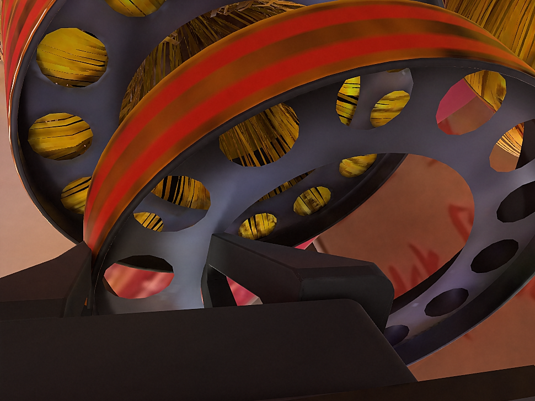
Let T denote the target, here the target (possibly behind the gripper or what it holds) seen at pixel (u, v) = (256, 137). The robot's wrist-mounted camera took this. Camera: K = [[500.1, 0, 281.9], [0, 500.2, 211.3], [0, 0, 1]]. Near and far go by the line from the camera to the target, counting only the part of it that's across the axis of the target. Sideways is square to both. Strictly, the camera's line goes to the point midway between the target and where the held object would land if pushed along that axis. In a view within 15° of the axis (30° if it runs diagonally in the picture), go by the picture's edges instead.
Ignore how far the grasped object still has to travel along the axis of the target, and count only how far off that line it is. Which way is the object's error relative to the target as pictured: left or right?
Right

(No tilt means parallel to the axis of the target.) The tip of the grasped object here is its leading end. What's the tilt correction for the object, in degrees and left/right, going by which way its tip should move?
4° left

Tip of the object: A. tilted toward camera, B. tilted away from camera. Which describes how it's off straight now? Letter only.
B

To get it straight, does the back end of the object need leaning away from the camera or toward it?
Away from the camera

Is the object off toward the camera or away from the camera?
away from the camera

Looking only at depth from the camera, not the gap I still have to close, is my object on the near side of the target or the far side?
It's on the far side.

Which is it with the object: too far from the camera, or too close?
Too far from the camera, 21 mm.
